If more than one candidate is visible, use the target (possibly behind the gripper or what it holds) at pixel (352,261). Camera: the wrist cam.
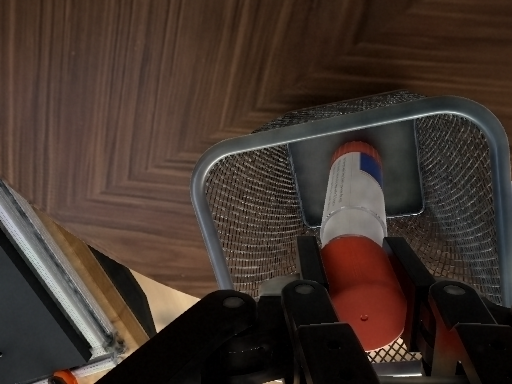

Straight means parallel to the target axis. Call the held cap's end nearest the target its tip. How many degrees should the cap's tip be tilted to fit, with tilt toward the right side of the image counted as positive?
10°

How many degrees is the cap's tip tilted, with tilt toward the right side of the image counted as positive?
-10°

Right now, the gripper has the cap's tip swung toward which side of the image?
Left

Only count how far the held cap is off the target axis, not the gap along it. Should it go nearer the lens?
No

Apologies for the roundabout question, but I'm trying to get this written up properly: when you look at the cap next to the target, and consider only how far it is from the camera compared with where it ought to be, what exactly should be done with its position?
Move it farther from the camera

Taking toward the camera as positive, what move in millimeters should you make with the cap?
-1.5 mm
